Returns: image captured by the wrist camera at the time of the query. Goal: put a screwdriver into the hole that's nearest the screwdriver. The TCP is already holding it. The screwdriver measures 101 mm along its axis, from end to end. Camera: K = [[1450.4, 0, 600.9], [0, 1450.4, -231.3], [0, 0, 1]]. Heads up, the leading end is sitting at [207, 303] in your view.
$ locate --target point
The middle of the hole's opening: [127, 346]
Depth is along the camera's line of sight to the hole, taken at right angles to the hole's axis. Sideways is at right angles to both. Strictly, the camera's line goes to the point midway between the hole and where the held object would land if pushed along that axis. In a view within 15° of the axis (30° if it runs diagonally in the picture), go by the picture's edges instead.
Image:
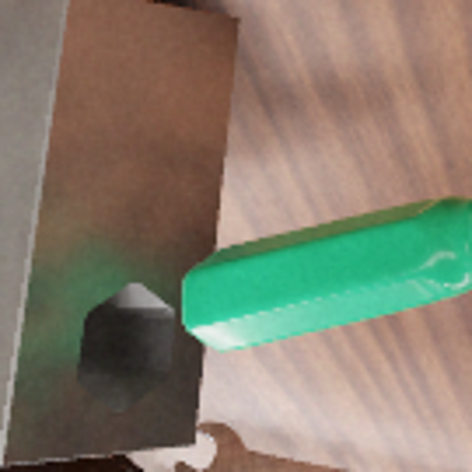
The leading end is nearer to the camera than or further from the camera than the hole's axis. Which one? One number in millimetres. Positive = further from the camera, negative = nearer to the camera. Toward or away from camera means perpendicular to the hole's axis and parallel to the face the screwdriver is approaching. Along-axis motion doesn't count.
6
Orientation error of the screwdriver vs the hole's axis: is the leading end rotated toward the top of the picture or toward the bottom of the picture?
down
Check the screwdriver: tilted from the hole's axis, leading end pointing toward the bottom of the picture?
yes
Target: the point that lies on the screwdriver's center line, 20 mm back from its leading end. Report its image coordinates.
[323, 275]
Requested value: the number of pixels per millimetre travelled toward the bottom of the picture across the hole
9.3
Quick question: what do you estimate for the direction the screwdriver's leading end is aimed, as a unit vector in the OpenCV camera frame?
[-0.79, 0.34, 0.51]
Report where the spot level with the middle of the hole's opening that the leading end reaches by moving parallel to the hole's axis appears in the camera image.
[177, 301]
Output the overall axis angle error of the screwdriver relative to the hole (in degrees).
11
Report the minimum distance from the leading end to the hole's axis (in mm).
8
